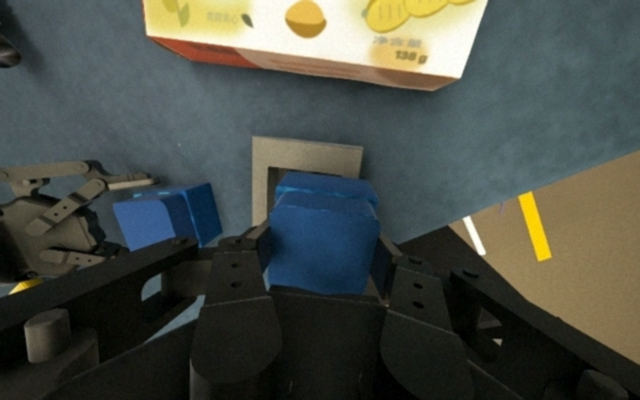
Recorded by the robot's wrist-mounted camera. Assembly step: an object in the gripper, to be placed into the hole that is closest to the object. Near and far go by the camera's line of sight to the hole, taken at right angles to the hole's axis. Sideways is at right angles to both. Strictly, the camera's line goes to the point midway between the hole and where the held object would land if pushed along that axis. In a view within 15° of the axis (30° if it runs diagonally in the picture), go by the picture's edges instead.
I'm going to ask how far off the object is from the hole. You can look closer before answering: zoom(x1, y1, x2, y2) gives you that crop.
zoom(260, 80, 470, 290)
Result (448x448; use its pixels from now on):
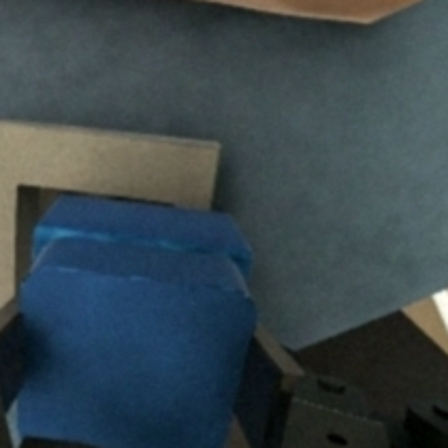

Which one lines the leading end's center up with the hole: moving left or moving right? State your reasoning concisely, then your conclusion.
Leading end at (135, 282), hole at (88, 269)
Gap along the axis ≈ 9.1 mm
Pushed straight in, it lands at (138, 275)
Its miss has a component of 45.9 px right
Scale that way ≈ 2.41 px/mm
Offset = 45.9 / 2.41 = 19.0 mm
So: left

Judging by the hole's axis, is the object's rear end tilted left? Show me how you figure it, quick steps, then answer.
Leading end at (135, 282)
50 mm back along its center line: (130, 358)
If it were straight, that would be at (109, 344)
The difference has a component of 25.0 px right
At about 3.52 px/mm, that's 25.0 / 3.52 = 7.1 mm
Its rear end leans asin(7.1 / 50) = 8° that way, so its leading end points left
So: no
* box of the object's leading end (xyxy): [50, 193, 232, 360]
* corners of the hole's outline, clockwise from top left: (16, 182), (175, 203), (155, 351), (13, 326)
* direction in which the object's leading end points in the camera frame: [0.04, -0.37, 0.93]
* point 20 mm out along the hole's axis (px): (75, 286)
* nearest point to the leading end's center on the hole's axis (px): (82, 277)
